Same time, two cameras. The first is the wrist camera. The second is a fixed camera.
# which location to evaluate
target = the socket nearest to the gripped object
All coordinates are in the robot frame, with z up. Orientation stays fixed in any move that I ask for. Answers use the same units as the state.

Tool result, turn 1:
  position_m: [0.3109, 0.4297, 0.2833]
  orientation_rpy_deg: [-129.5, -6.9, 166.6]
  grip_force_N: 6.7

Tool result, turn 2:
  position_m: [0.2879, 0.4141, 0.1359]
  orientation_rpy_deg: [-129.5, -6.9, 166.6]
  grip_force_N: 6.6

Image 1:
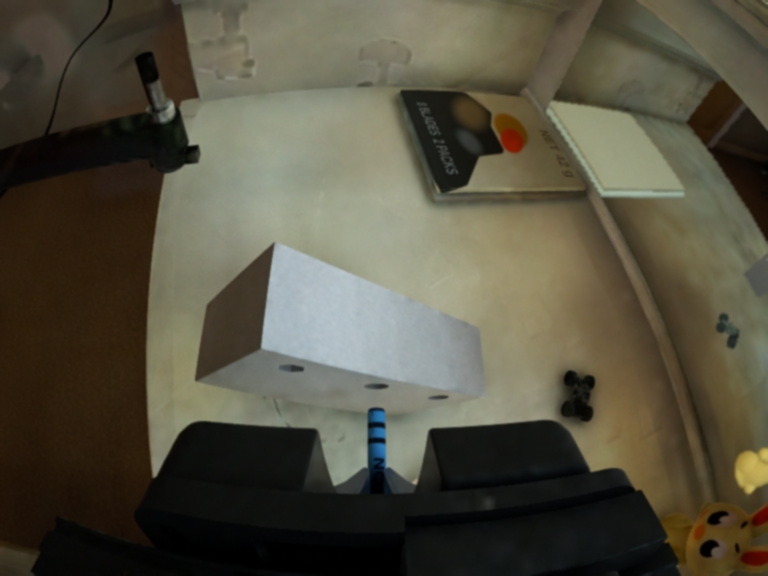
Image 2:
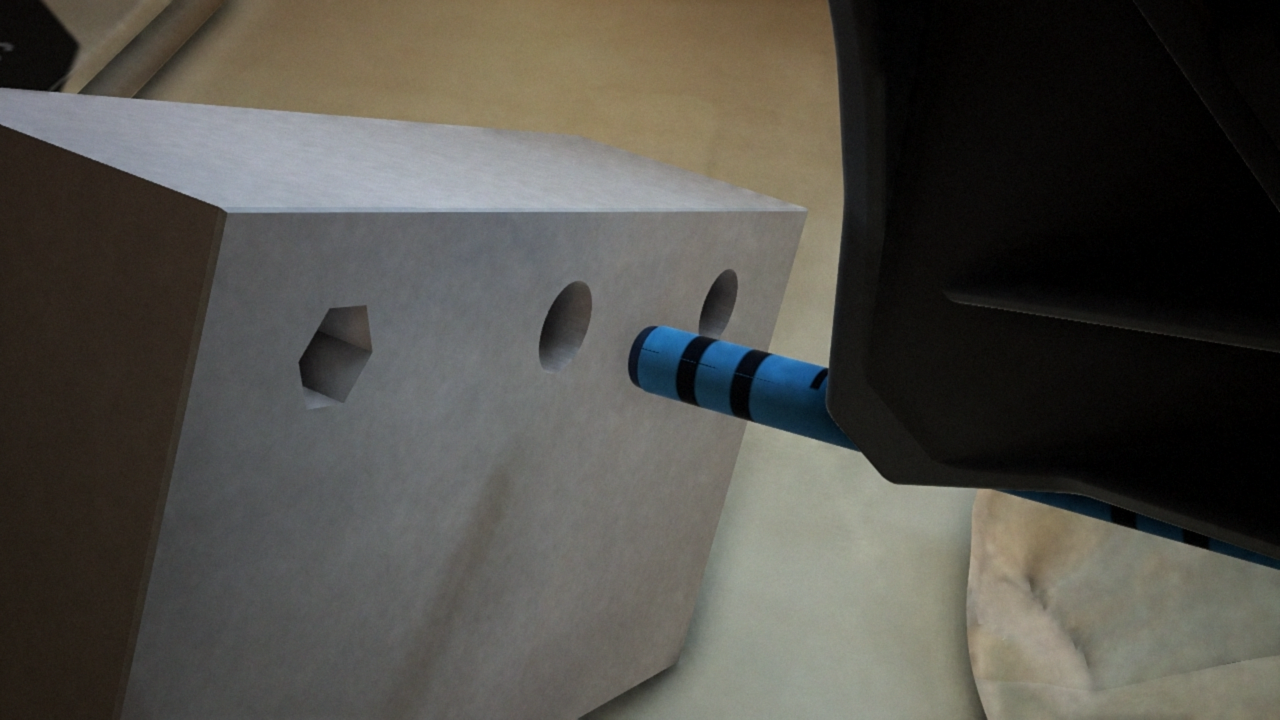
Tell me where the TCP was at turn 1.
[0.3109, 0.4297, 0.2833]

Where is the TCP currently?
[0.2879, 0.4141, 0.1359]
